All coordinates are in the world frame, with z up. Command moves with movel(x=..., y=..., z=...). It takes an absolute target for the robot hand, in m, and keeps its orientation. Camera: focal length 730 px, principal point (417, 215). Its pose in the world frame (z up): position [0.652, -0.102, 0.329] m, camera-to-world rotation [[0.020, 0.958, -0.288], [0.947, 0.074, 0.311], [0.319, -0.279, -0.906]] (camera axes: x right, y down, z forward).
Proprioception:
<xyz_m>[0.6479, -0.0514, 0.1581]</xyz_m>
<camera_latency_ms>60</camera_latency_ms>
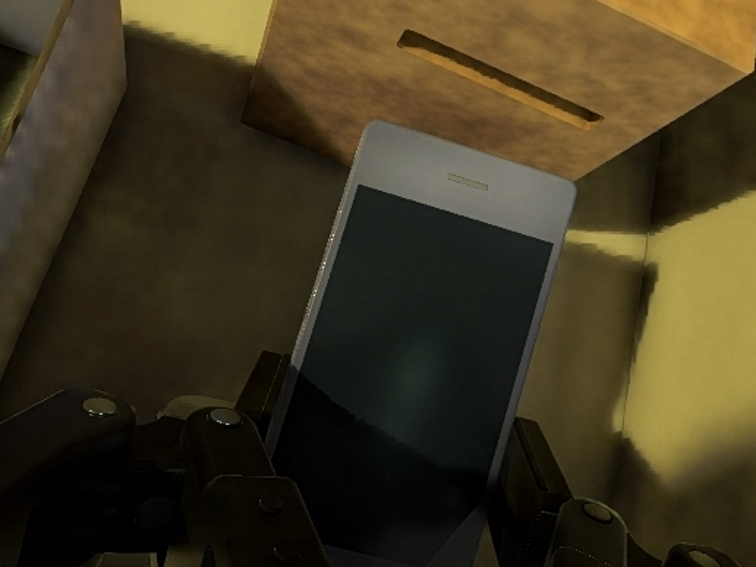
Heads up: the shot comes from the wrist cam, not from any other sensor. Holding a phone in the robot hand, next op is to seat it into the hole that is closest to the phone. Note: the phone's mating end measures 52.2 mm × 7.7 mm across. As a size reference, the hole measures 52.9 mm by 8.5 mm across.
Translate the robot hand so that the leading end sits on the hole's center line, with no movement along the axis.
movel(x=0.6481, y=-0.0507, z=0.1627)
